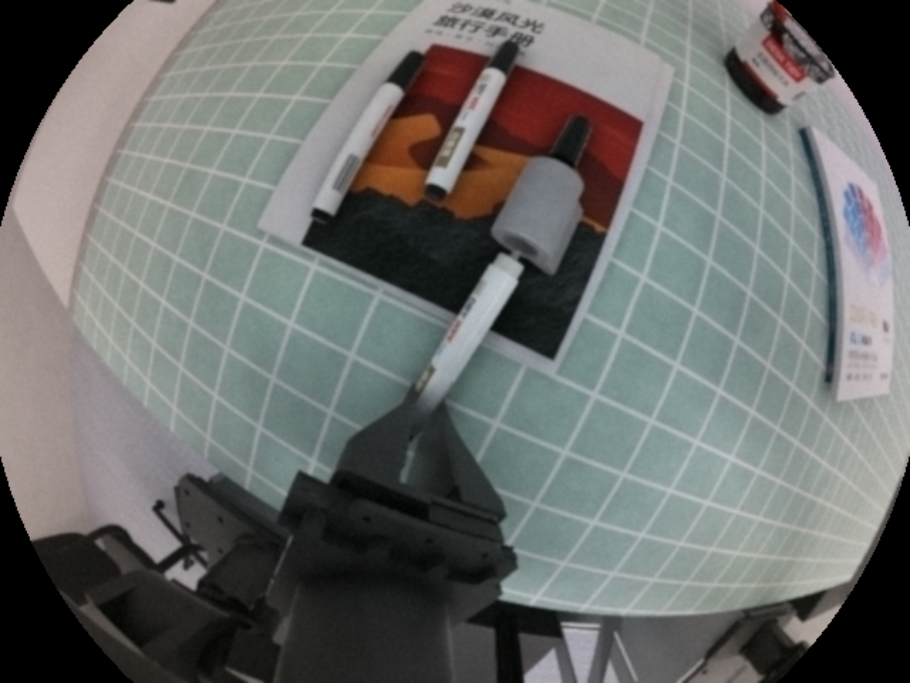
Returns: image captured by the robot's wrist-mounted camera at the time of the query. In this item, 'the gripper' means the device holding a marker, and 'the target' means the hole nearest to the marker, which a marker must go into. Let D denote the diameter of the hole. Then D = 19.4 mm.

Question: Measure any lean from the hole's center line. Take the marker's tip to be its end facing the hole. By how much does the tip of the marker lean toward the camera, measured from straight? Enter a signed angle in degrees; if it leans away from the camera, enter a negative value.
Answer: 8°

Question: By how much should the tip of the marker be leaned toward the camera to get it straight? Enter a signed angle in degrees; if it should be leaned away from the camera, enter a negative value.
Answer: -8°

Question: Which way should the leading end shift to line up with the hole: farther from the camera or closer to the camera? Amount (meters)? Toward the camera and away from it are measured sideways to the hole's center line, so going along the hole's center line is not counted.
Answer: Can't tell exactly from this view: probably between 0.0050 m closer and 0.0060 m farther. I'd look again from closer, or from another side.

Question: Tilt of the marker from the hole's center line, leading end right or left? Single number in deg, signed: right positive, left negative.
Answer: +5

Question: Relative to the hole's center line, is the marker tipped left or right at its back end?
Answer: left
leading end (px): (518, 249)
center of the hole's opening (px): (520, 245)
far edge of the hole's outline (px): (517, 250)
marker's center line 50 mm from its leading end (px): (464, 336)
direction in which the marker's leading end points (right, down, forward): [0.51, -0.83, -0.21]
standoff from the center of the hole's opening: 0.0020 m
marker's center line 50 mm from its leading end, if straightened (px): (471, 342)
